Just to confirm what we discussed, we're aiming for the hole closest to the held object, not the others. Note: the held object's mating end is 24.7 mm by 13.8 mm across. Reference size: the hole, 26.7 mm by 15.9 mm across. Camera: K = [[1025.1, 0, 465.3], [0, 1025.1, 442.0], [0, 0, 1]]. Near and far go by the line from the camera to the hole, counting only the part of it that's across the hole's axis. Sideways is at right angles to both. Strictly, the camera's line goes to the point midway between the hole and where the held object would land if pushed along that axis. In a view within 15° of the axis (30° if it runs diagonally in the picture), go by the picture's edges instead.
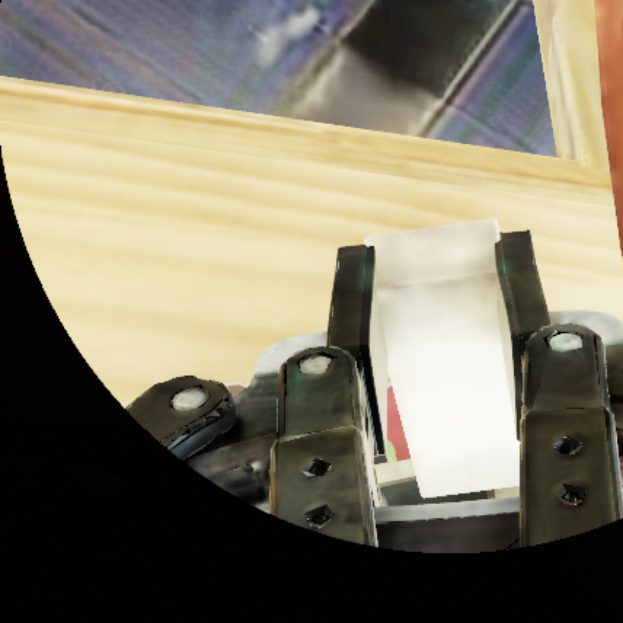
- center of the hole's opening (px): (433, 505)
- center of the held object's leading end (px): (470, 468)
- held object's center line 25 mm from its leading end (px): (460, 410)
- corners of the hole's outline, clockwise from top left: (377, 487), (482, 466), (491, 524), (383, 545)
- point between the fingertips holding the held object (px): (439, 284)
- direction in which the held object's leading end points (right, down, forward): [0.09, 0.54, 0.84]
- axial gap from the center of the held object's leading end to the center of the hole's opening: 6.0 mm
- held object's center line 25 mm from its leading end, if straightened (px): (449, 417)
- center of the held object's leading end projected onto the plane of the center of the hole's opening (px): (474, 479)
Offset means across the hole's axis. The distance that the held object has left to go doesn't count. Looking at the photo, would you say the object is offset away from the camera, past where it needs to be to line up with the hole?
Yes
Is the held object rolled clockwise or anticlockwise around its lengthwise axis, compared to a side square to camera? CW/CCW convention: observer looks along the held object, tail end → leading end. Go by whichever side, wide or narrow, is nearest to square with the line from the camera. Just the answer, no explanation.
clockwise
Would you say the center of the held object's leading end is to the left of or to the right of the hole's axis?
right
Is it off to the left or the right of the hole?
right
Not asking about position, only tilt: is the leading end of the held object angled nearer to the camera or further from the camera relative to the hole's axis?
nearer
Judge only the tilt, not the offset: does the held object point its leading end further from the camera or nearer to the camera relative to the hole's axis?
nearer
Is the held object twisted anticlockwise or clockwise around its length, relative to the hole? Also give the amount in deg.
1° clockwise
